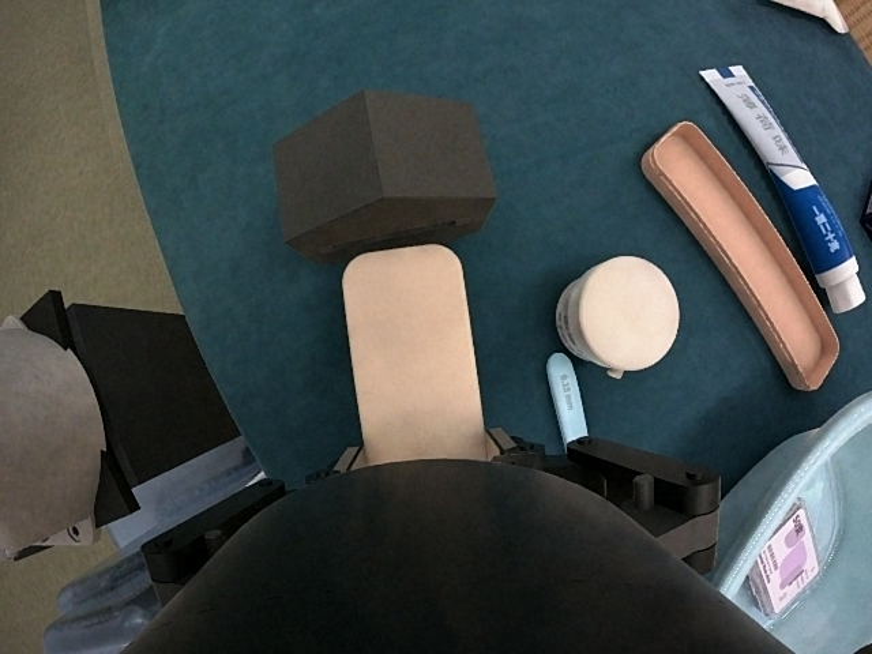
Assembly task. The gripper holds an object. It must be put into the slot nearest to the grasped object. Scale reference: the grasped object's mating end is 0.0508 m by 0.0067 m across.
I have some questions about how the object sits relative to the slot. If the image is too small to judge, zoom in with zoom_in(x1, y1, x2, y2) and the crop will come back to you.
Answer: zoom_in(220, 170, 580, 530)
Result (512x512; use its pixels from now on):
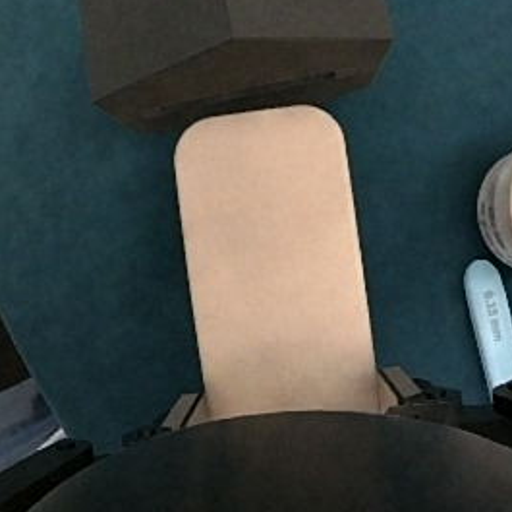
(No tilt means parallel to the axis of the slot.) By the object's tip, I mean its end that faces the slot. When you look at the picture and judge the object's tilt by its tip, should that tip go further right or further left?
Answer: The tip should go further left.
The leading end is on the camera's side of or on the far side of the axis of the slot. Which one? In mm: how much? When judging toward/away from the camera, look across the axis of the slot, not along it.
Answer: Can't tell exactly from this view: somewhere between 1 mm to the far side and 11 mm to the far side. I'd look again from closer, or from another side.
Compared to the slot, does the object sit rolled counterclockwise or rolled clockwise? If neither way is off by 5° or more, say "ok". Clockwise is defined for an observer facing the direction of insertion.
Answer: ok
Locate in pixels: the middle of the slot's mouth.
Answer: (248, 91)
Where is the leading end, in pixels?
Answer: (254, 111)
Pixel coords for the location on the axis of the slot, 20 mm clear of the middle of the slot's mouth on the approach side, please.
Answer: (261, 157)
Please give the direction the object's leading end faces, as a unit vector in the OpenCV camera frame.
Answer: [-0.14, -0.99, 0.05]
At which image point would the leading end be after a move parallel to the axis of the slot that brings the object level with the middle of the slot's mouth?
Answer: (250, 93)
